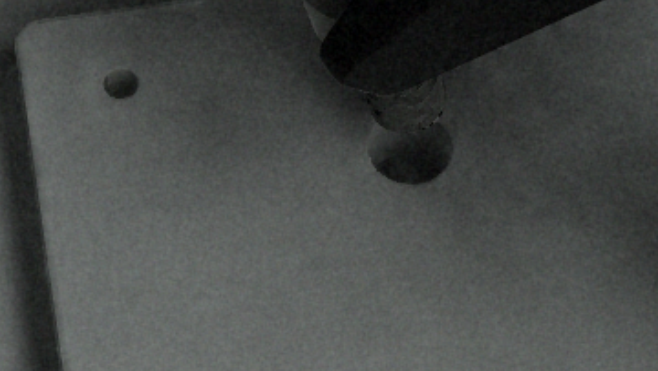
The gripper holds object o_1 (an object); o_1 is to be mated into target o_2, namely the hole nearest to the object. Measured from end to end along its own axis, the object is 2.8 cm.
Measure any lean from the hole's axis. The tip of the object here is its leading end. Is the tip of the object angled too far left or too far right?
Too far right
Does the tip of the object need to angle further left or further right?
Further left
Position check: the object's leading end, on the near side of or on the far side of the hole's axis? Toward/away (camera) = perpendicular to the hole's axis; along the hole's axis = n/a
Far side
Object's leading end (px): [408, 101]
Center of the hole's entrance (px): [409, 146]
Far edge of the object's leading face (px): [411, 67]
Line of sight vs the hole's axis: 32 degrees
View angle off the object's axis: 30 degrees
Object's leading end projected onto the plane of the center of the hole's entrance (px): [406, 132]
